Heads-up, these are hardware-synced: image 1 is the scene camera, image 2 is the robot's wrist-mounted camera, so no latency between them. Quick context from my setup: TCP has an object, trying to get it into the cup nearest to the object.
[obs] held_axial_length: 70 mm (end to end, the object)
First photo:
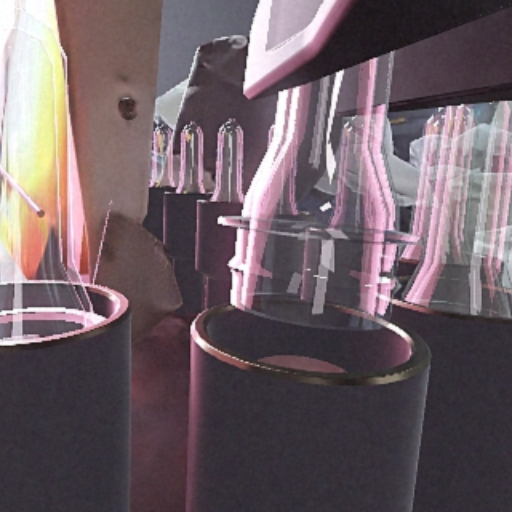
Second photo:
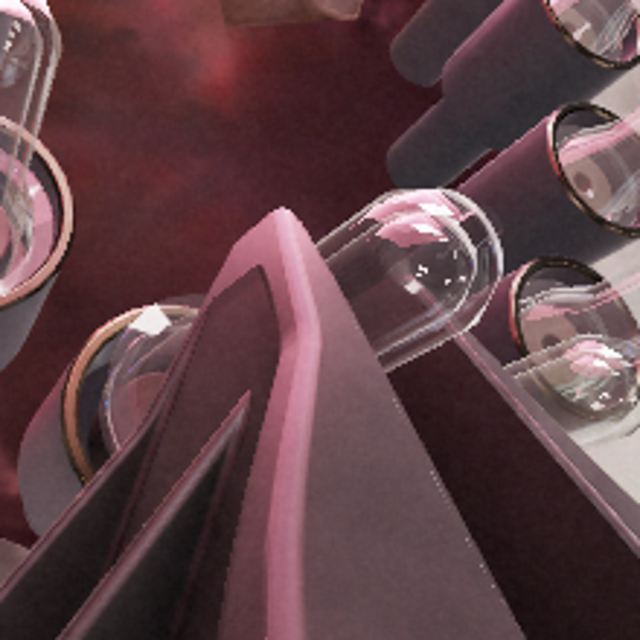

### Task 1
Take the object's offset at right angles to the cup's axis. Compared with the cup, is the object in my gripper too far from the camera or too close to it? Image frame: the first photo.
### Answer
It's too close to the camera.
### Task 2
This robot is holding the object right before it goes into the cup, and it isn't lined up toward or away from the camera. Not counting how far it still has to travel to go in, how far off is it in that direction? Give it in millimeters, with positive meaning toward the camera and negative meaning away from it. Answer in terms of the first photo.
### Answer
+3.1 mm
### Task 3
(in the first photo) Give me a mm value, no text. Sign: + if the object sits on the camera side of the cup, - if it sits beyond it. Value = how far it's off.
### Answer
3.1
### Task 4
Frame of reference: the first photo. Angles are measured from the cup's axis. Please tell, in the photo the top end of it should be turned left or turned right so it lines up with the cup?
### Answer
left
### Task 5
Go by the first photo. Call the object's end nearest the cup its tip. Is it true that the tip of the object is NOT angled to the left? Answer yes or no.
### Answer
no
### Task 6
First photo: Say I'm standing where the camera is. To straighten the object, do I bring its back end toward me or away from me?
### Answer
Toward
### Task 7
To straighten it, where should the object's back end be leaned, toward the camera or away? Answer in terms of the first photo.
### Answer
It should be leaned toward the camera.
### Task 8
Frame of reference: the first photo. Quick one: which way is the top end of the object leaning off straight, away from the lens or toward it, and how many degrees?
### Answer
Away from the lens, 5°
